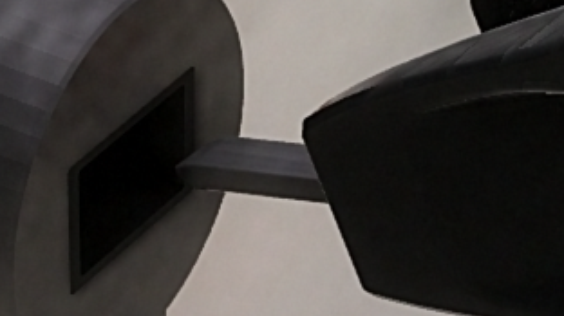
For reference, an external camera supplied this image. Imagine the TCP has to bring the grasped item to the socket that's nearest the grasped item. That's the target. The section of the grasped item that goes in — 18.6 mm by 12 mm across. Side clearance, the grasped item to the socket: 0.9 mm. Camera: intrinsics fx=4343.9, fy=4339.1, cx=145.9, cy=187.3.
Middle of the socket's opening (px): [132, 179]
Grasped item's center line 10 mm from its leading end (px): [264, 168]
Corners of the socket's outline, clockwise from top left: [78, 171], [184, 83], [184, 187], [80, 277]
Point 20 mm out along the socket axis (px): [288, 237]
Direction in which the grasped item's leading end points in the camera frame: [-0.80, -0.09, 0.59]
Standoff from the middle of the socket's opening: 2 mm
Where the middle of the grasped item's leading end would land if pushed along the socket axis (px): [179, 155]
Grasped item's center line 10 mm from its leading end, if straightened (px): [267, 187]
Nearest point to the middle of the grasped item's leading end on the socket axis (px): [144, 184]
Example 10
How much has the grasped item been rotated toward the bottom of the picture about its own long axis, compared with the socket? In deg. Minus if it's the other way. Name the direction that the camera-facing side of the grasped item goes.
-3
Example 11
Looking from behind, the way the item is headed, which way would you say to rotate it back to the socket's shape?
Counterclockwise.
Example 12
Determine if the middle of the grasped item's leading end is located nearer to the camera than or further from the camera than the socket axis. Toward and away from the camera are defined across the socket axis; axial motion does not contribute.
Further
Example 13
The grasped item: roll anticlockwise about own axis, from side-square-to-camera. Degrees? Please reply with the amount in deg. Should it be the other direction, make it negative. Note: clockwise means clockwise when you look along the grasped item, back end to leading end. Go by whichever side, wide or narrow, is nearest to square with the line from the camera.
29
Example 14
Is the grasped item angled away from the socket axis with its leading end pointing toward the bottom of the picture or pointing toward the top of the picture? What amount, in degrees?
Down, 11°
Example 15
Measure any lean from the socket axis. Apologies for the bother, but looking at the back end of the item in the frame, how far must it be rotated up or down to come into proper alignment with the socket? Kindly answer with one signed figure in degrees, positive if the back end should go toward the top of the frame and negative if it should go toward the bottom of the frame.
-11°
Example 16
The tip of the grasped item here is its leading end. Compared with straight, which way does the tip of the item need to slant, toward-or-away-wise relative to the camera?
Toward the camera
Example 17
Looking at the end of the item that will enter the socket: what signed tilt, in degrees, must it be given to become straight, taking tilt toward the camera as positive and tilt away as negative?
10°
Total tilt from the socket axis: 15°
